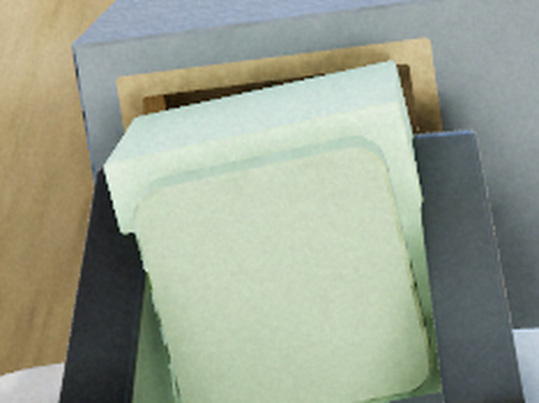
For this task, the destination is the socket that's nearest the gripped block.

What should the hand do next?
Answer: Turn the gripped block 5° clockwise, as seen from its tail end. Then slide it straight in.
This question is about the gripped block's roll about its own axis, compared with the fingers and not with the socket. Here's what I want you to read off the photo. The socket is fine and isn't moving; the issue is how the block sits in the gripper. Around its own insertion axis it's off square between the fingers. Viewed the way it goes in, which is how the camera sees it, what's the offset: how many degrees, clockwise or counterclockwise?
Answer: 6 degrees counterclockwise
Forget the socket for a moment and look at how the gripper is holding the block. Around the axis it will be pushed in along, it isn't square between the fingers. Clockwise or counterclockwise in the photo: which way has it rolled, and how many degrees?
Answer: counterclockwise, 6 degrees
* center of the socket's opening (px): [293, 209]
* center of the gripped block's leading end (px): [294, 215]
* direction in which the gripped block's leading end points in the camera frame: [0.08, -0.12, 0.99]
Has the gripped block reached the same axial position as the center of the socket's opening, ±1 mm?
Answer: no
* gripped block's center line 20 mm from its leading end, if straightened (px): [284, 280]
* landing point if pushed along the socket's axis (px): [295, 207]
